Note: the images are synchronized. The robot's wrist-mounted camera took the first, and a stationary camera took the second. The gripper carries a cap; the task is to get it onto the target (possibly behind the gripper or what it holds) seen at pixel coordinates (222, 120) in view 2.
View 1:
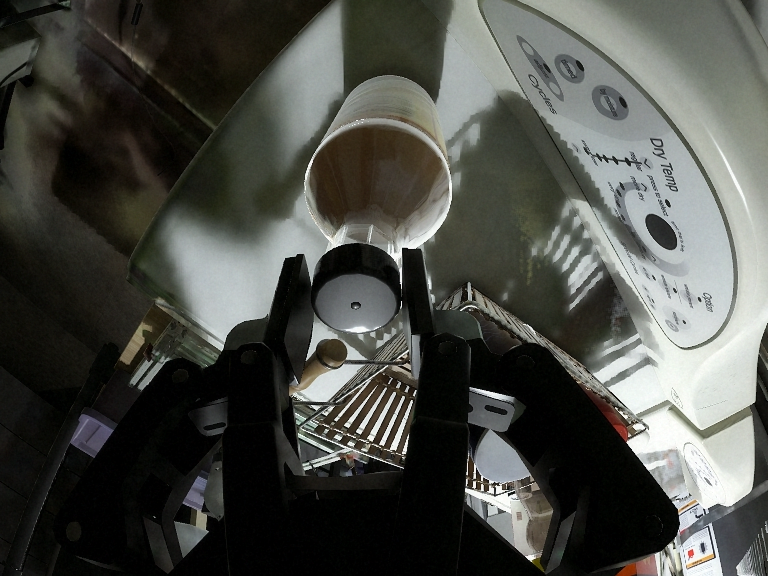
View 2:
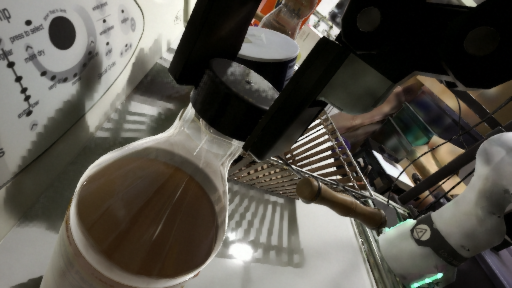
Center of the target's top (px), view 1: [358, 268]
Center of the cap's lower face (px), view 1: [356, 278]
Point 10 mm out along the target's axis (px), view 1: [354, 287]
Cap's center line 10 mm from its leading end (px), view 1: [355, 298]
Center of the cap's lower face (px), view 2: [230, 114]
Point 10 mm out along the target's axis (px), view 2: [236, 99]
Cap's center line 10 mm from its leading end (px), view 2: [244, 91]
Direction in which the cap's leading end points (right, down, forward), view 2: [-0.51, 0.71, 0.49]
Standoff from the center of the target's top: 3.2 mm
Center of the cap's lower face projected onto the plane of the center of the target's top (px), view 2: [226, 120]
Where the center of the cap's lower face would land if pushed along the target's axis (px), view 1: [358, 272]

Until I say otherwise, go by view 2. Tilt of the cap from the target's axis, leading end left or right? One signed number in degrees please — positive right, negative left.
4

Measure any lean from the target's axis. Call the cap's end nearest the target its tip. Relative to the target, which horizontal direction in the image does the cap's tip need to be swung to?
Left

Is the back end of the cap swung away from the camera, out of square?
Yes

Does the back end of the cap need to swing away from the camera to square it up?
No

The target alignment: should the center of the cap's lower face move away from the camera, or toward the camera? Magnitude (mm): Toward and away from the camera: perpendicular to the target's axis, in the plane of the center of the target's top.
Toward, 1.7 mm

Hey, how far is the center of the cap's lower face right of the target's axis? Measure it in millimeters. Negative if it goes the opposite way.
1.2

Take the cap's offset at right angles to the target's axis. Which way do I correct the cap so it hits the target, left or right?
left

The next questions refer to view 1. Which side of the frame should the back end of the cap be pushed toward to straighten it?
Left

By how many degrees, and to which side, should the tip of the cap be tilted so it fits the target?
5° to the right
